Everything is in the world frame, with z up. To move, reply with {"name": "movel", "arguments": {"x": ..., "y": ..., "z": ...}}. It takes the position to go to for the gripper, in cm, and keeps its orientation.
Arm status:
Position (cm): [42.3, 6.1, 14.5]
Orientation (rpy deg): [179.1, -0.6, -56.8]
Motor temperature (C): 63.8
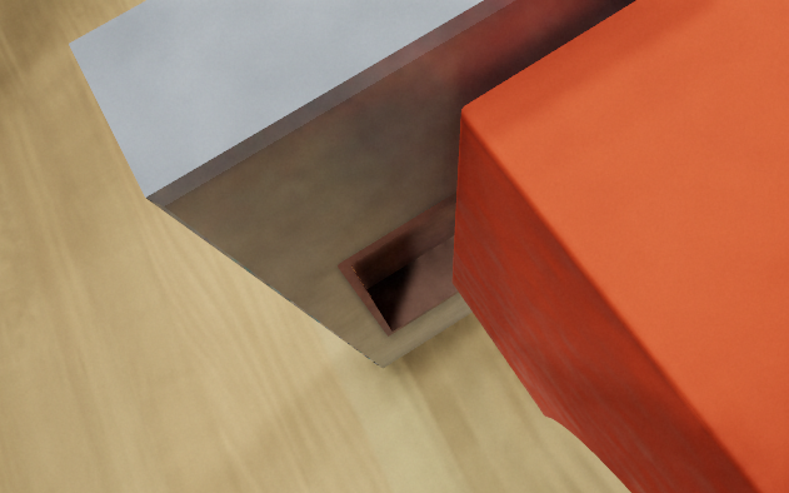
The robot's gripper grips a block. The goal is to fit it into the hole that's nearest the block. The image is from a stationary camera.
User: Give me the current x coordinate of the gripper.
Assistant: 42.3

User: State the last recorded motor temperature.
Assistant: 63.8 C
